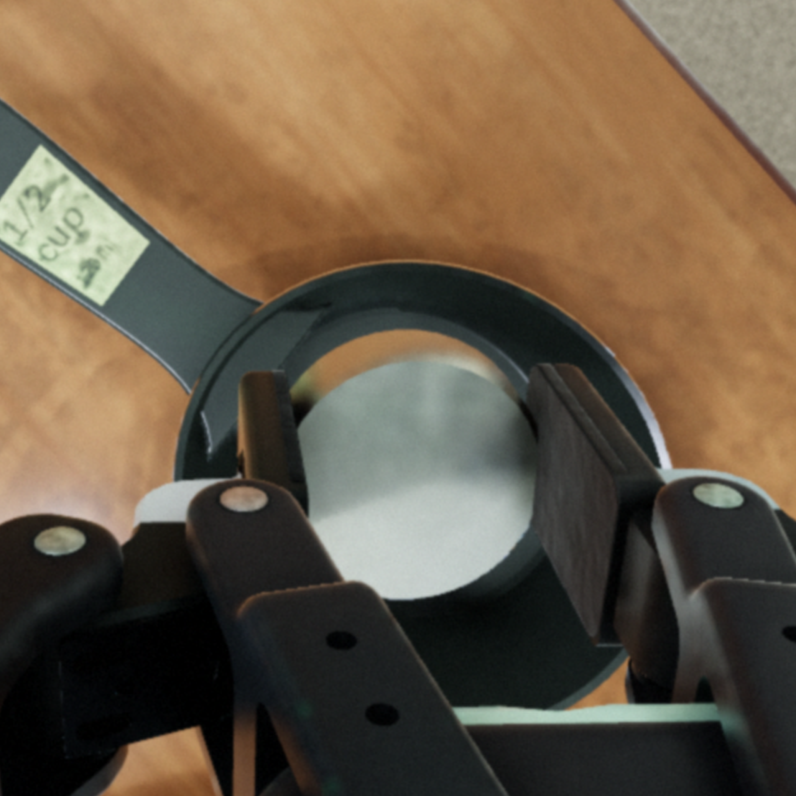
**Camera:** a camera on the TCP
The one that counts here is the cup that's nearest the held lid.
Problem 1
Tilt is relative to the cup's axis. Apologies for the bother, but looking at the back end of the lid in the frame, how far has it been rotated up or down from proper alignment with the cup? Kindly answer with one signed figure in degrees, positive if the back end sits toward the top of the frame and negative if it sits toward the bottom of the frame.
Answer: -11°
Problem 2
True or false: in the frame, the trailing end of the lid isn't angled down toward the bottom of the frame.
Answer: False
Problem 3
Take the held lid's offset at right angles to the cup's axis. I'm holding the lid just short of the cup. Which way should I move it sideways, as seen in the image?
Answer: Right.
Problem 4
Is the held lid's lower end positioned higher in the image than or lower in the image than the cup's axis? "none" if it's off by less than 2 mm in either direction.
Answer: Higher
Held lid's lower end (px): [399, 453]
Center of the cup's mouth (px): [424, 507]
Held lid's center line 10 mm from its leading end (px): [410, 482]
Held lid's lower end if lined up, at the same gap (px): [445, 561]
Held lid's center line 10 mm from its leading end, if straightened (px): [405, 469]
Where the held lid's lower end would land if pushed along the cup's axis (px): [384, 414]
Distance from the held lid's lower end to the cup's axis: 17.7 mm
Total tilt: 12°
